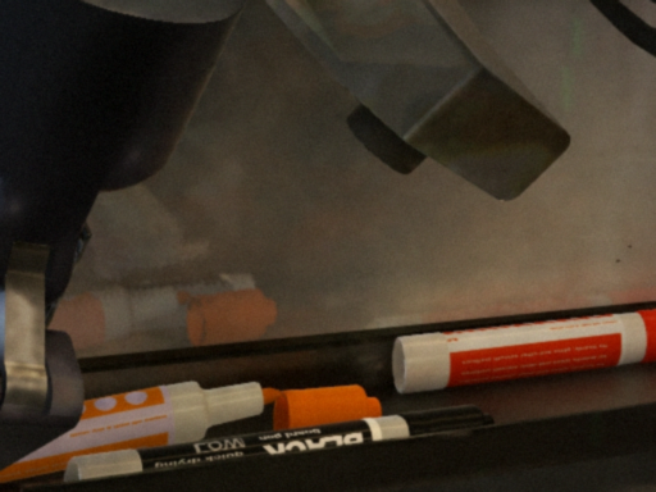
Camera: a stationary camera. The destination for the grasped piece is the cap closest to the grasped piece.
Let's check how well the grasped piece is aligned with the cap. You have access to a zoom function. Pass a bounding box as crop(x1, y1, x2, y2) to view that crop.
crop(160, 310, 330, 480)
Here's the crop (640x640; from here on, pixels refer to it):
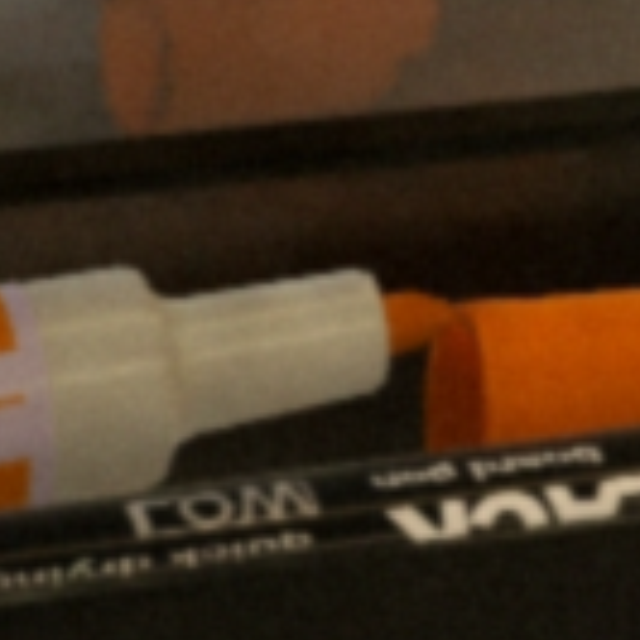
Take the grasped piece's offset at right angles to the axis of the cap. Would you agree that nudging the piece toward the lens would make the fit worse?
Yes
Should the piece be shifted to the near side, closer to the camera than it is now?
No
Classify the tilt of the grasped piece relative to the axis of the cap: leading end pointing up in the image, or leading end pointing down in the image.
up
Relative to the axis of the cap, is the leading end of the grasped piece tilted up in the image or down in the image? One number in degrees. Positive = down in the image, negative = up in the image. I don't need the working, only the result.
-6.5
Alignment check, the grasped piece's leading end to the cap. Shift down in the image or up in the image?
down
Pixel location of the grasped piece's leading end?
(450, 314)
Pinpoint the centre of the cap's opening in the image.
(457, 417)
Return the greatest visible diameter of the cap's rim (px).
179 px
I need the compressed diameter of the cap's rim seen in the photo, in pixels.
52 px
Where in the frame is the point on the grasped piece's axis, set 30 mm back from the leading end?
(75, 366)
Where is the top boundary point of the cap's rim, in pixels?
(455, 327)
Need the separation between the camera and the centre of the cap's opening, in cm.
43.1 cm
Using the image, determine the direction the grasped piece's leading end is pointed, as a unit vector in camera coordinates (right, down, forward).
[0.94, -0.10, 0.32]
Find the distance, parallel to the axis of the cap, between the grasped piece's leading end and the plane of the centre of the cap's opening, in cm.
0.18 cm
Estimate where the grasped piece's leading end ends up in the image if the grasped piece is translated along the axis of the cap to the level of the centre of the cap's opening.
(472, 313)
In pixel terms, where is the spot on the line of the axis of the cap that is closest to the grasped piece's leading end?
(435, 418)
